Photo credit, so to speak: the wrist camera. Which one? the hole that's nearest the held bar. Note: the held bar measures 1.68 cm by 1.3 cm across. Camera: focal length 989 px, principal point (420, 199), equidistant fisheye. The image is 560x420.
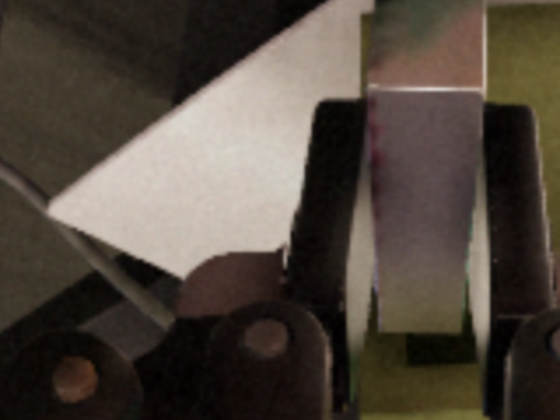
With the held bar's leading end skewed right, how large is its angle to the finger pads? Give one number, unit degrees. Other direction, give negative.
0

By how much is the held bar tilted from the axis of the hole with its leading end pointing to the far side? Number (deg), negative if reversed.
-1

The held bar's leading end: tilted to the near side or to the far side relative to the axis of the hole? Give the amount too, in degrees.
near side, 1°

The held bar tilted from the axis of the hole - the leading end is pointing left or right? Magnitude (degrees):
left, 3°

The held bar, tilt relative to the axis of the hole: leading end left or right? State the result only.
left

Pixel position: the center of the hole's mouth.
(447, 306)

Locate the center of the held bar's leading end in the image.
(421, 288)

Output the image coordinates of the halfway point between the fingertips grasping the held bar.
(423, 157)

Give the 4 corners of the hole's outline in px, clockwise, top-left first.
(394, 254), (495, 249), (503, 362), (396, 367)

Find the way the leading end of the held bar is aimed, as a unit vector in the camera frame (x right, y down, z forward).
[-0.01, 0.56, 0.83]

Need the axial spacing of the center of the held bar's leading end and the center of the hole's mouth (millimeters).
3.5 mm

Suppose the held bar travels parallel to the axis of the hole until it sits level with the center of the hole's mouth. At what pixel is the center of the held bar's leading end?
(422, 298)

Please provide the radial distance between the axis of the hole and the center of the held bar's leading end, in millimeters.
4.3 mm
